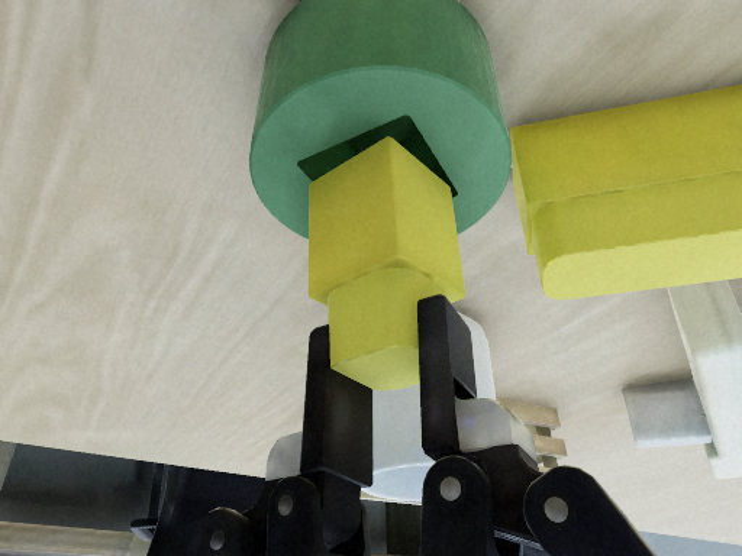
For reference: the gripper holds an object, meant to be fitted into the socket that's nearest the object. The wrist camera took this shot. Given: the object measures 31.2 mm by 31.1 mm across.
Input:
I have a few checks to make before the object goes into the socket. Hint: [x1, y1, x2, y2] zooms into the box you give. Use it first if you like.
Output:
[80, 40, 450, 410]
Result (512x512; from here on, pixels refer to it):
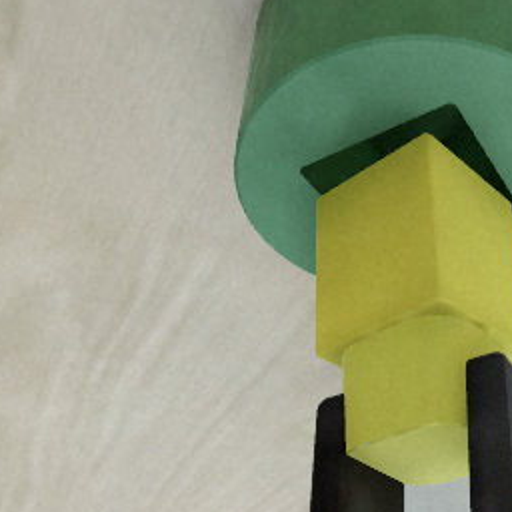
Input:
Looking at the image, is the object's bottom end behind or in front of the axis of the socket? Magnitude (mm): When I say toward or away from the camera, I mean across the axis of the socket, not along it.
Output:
behind, 0.7 mm
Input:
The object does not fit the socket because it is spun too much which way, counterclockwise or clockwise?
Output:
counterclockwise
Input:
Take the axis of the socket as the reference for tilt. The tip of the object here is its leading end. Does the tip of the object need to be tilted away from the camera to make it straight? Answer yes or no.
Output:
yes
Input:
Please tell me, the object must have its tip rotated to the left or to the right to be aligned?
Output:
To the right.
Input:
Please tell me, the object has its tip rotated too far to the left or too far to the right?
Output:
Too far to the left.
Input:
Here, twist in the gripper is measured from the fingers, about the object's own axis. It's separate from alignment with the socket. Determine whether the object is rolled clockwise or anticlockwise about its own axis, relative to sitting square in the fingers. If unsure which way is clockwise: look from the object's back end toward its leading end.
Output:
anticlockwise
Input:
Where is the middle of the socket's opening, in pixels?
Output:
[414, 192]
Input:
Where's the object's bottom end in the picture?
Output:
[415, 201]
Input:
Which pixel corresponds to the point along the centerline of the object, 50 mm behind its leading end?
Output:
[429, 414]
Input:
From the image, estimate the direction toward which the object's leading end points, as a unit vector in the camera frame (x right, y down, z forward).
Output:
[-0.05, -0.88, 0.48]
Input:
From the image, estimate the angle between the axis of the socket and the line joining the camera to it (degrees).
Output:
46 degrees
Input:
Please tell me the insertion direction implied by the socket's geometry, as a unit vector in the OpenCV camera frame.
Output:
[-0.01, -0.83, 0.55]
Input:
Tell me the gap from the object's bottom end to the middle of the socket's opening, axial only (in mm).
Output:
2.0 mm
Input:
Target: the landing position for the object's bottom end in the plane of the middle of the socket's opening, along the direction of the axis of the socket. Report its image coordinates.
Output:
[415, 195]
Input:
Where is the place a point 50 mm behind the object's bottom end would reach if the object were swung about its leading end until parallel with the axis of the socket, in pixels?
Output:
[419, 404]
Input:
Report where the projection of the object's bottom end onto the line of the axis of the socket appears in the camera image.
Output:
[414, 199]
